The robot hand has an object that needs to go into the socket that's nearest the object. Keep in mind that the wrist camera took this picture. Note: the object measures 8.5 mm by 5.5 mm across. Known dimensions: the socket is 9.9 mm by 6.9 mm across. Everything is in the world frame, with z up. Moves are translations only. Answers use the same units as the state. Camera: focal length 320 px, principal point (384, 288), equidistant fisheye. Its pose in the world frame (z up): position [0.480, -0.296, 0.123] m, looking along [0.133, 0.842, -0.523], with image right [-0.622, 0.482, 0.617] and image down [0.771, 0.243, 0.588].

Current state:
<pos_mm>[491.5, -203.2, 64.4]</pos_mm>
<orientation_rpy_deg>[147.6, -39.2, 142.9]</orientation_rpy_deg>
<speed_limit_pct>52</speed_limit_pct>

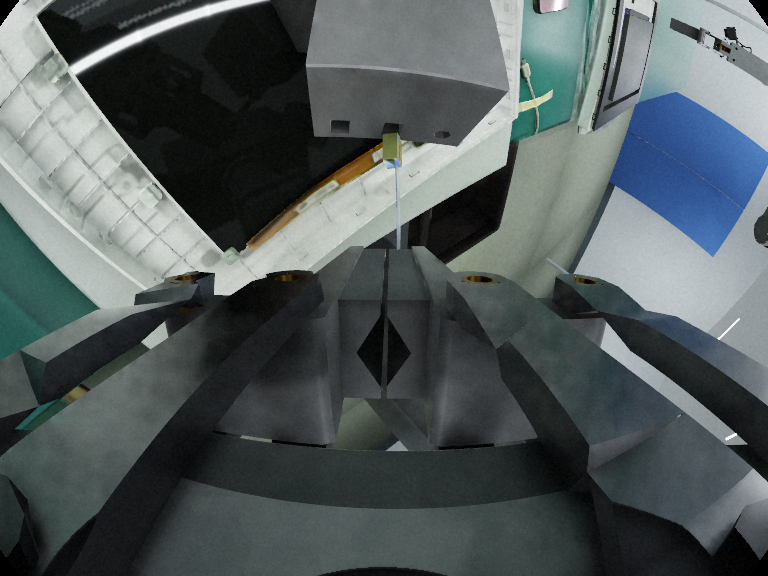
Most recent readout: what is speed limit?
52%
